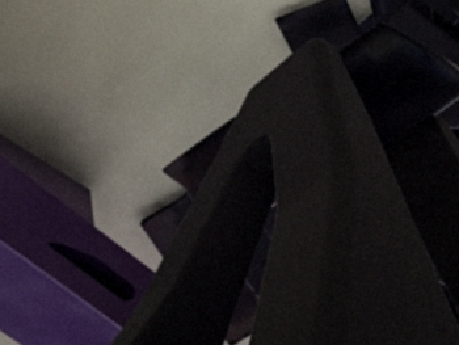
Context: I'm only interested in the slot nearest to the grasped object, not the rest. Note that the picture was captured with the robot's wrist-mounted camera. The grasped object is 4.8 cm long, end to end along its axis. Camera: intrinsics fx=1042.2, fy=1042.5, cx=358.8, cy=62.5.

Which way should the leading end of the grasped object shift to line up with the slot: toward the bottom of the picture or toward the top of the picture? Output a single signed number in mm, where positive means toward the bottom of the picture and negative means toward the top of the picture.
-0.3
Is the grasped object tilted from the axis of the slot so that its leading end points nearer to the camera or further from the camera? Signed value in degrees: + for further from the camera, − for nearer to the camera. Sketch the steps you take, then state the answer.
Leading end at [202, 198]
30 mm back along its center line: [339, 116]
If it were straight, that would be at [342, 107]
The difference has a component of 7.1 px nearer to the camera
At about 4.06 px/mm, that's 7.1 / 4.06 = 1.7 mm
Its back end leans asin(1.7 / 30) = 3° that way, so its leading end points further from the camera
Answer: 3
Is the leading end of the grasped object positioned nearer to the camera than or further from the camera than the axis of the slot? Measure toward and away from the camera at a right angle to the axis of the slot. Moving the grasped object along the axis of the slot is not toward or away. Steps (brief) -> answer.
Leading end at [202, 198], slot at [93, 266]
Gap along the axis ≈ 31.0 mm
Pushed straight in, it lands at [82, 275]
Its miss has a component of 13.6 px nearer to the camera
Scale that way ≈ 4.76 px/mm
Offset = 13.6 / 4.76 = 2.9 mm
Answer: Nearer
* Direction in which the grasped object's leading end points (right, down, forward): [-0.70, 0.44, 0.56]
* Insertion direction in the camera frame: [-0.71, 0.48, 0.51]
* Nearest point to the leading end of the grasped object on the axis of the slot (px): [211, 189]
